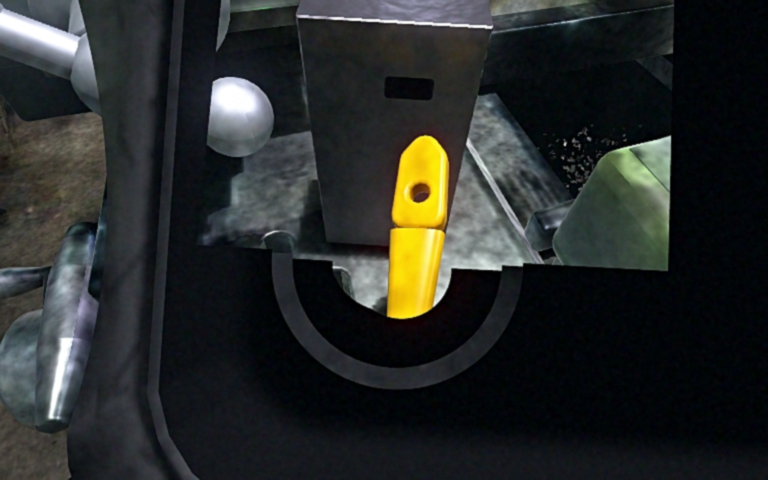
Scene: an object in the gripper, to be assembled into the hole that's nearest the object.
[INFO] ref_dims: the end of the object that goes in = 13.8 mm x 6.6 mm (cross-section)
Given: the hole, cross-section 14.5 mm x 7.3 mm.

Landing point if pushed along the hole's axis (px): (427,99)
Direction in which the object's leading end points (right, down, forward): [0.12, -0.95, 0.30]
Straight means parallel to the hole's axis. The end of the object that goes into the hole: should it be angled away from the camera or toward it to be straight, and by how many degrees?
Away from the camera, 19°
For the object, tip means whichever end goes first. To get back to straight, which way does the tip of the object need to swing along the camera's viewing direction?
Away from the camera
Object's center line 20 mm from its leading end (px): (420,207)
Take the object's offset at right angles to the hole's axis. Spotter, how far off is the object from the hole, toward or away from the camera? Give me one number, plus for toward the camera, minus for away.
-3.6 mm
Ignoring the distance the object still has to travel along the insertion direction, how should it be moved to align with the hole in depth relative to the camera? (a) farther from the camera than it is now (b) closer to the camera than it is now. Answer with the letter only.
b
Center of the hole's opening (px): (408,88)
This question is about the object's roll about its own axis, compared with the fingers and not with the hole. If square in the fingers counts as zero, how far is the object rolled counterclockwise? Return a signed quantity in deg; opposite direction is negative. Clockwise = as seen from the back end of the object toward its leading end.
14
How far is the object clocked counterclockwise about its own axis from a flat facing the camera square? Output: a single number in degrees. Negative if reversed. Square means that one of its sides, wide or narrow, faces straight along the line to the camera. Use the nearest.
13
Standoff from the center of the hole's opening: 18.5 mm
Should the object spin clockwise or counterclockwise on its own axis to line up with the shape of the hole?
Clockwise
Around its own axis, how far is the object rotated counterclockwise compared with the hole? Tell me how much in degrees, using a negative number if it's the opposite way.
15
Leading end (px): (427,140)
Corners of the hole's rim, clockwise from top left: (384,76), (434,79), (432,100), (384,97)
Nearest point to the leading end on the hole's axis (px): (407,129)
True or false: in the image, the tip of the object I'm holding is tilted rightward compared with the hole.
True
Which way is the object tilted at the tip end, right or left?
Right
